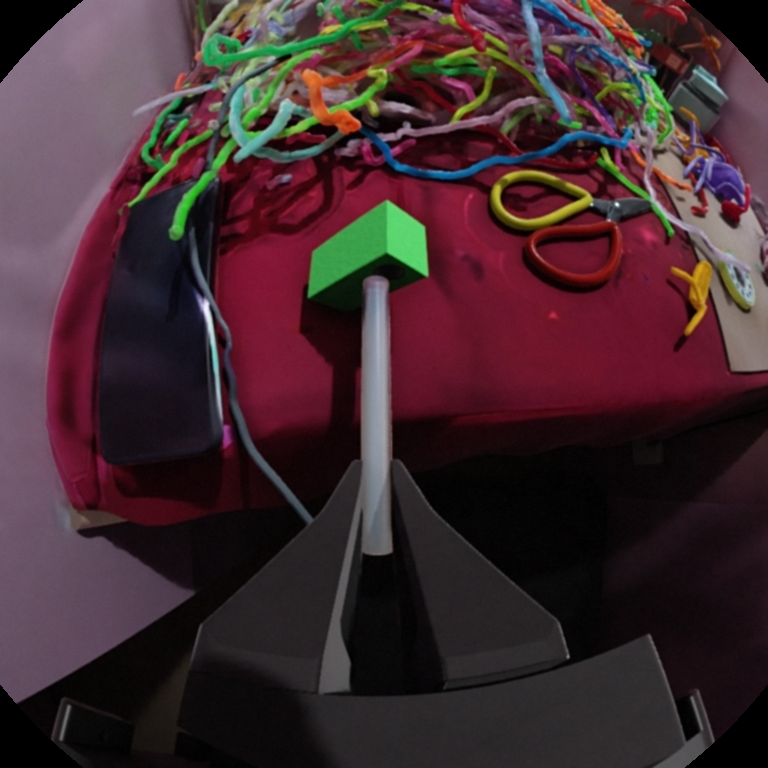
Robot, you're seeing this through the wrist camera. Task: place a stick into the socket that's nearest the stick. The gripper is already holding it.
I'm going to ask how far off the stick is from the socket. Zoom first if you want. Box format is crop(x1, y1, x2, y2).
crop(320, 210, 460, 350)
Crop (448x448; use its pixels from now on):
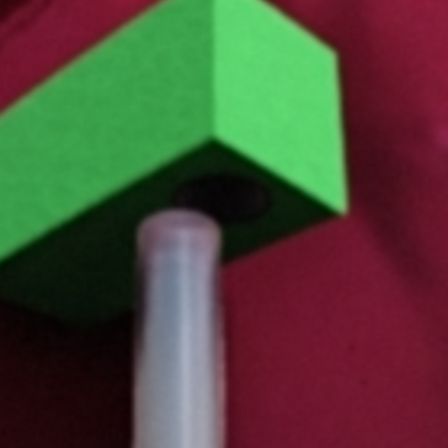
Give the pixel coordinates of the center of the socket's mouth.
[221, 200]
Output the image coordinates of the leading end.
[178, 233]
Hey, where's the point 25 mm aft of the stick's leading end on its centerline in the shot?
[178, 417]
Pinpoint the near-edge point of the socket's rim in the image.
[222, 176]
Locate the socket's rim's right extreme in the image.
[265, 200]
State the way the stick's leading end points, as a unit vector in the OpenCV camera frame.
[-0.01, -0.95, 0.30]
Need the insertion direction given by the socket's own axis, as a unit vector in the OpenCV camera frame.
[0.00, -0.98, 0.22]
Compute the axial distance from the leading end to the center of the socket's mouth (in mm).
3.8 mm
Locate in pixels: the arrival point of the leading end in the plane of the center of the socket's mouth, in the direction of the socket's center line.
[179, 207]
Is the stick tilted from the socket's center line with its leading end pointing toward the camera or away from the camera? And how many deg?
Away, 5 degrees
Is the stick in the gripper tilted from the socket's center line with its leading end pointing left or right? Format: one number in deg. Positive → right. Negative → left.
-1
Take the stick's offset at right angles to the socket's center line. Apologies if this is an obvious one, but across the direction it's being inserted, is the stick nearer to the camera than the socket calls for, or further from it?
further
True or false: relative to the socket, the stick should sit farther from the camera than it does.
False
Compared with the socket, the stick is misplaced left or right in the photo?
Left
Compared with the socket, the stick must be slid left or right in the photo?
Right
